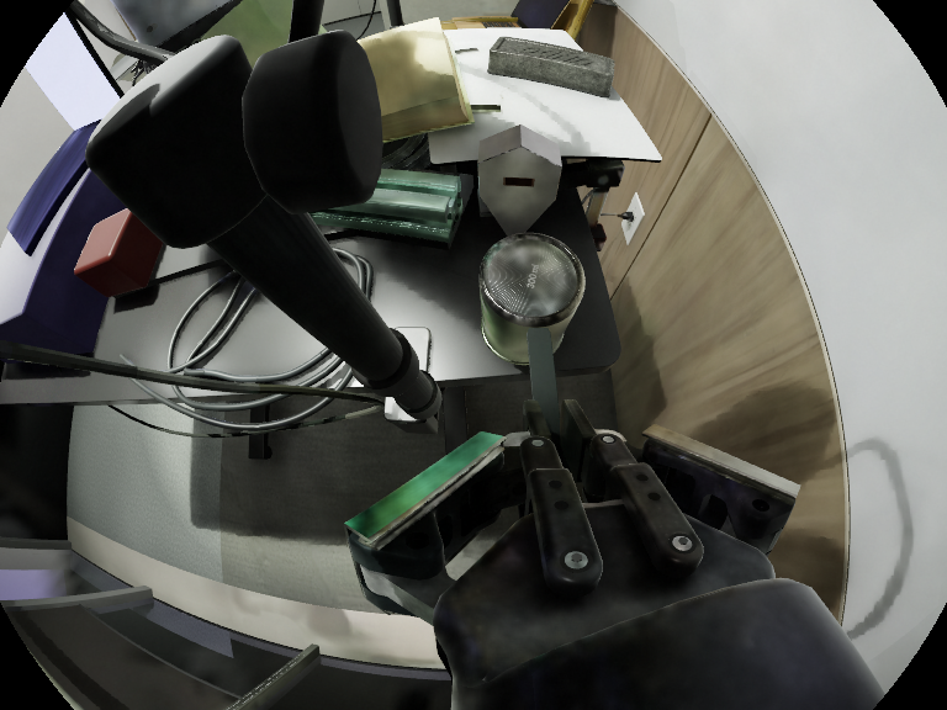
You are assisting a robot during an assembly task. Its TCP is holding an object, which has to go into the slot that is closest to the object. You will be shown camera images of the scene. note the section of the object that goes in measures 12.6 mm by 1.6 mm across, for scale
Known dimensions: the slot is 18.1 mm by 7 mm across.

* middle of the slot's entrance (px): (518, 181)
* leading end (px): (538, 328)
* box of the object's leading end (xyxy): [527, 327, 548, 328]
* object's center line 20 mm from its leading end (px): (541, 365)
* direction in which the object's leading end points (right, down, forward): [-0.03, -0.95, 0.31]
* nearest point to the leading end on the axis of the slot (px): (519, 327)
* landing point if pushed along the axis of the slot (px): (533, 181)

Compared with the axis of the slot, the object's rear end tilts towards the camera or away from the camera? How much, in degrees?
2° away

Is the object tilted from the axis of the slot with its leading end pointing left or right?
left

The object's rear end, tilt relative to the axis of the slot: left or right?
right

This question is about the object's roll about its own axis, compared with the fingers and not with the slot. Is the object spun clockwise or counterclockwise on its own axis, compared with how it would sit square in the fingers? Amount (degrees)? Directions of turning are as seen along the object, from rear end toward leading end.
1° clockwise
